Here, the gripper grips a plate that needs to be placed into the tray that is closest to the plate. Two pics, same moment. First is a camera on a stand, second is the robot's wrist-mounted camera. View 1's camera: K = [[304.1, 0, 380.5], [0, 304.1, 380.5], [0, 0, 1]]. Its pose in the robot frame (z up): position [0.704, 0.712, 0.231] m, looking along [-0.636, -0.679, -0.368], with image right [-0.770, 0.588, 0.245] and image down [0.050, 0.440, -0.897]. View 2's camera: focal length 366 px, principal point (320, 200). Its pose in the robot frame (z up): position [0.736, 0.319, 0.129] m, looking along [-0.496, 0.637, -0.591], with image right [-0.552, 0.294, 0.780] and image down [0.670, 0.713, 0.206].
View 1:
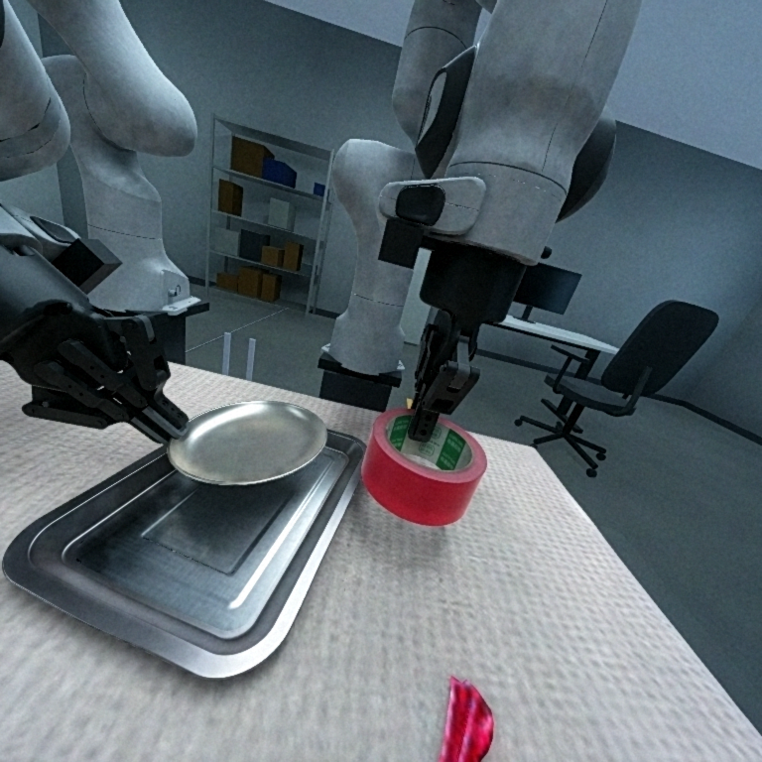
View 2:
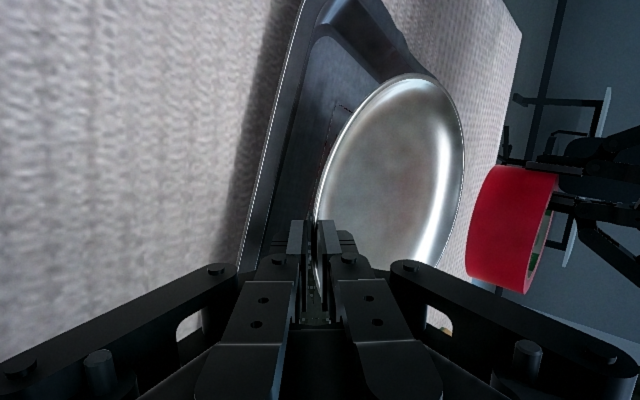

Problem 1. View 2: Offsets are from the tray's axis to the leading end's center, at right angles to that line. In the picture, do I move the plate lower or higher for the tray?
Move it lower in the picture.

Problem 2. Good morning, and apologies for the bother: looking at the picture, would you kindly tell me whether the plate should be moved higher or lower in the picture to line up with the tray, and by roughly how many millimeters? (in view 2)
Lower, by 25.3 mm

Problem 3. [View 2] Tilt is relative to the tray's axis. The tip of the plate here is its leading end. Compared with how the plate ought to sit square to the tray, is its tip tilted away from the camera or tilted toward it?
Away from the camera

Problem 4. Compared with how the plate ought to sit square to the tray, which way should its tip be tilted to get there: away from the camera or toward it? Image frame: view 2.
Toward it

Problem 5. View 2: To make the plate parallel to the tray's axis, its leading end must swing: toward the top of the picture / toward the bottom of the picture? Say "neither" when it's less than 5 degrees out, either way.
neither

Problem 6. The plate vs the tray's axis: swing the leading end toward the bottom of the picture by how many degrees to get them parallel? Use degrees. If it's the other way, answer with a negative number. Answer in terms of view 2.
2

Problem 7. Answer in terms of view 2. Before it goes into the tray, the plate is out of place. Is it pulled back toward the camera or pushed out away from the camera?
Pulled back
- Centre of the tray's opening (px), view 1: (247, 481)
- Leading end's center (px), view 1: (255, 444)
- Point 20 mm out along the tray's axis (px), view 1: (249, 464)
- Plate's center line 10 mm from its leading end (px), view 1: (254, 435)
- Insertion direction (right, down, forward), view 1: [-0.25, 0.90, 0.37]
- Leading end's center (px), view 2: (386, 202)
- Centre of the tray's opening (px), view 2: (355, 237)
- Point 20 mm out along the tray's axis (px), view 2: (383, 246)
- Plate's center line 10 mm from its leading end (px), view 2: (401, 206)
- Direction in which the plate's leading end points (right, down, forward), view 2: [-0.70, -0.22, 0.68]
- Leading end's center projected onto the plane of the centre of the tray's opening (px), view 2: (356, 195)
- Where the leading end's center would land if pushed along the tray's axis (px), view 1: (253, 461)
